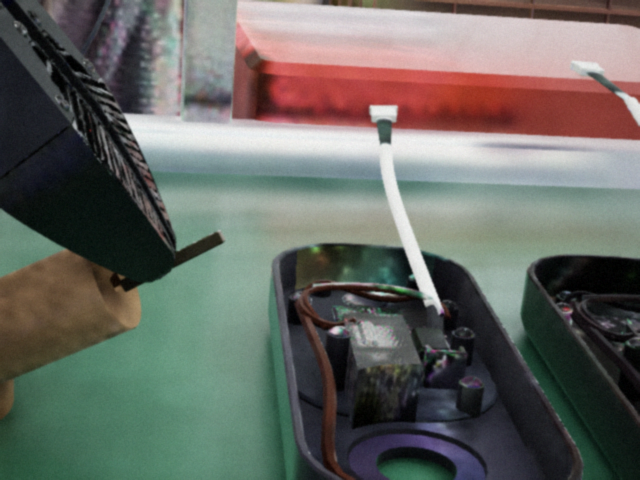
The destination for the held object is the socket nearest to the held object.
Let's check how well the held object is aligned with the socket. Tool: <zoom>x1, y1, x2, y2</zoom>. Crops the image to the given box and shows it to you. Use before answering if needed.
<zoom>80, 200, 230, 350</zoom>
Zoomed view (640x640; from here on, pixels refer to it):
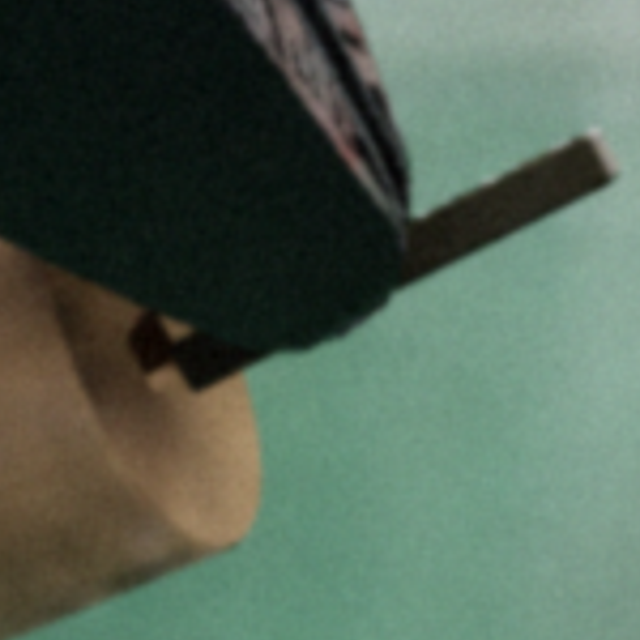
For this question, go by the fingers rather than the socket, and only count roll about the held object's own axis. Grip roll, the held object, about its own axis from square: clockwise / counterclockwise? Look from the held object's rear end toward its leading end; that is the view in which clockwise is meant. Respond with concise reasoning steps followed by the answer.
Across its leading end, its midline runs from (174, 340) to (199, 389)
Square in the fingers, that would run from (173, 342) to (200, 387)
So it's rolled about 14° clockwise
So: Clockwise
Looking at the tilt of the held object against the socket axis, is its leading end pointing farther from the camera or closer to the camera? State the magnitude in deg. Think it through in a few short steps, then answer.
If it were straight, the held object would be seen about 69° from end-on
It's seen about 77° from end-on
Its rear end leans 77 - 69 = 8° farther from the camera, so its leading end points closer to the camera
So: Closer, 8°
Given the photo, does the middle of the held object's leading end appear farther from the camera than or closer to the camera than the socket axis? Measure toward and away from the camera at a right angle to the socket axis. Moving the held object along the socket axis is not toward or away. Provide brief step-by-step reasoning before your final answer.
Leading end at (187, 365), socket at (154, 349)
Gap along the axis ≈ 3.1 mm
Pushed straight in, it lands at (145, 382)
Its miss has a component of 21.5 px closer to the camera
Scale that way ≈ 5.85 px/mm
Offset = 21.5 / 5.85 = 3.7 mm
So: Closer
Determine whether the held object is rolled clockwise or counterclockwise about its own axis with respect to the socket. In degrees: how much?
Clockwise, 11°
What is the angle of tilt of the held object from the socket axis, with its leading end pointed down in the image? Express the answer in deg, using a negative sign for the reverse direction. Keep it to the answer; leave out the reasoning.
4
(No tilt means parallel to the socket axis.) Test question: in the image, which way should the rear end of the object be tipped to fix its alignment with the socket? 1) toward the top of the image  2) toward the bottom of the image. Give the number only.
2
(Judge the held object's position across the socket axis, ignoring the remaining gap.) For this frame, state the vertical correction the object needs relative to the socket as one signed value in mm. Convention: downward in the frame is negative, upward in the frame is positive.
+1.8 mm
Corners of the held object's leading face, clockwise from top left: (164, 346), (183, 334), (208, 382), (190, 396)
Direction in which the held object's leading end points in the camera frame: [-0.89, 0.45, 0.07]
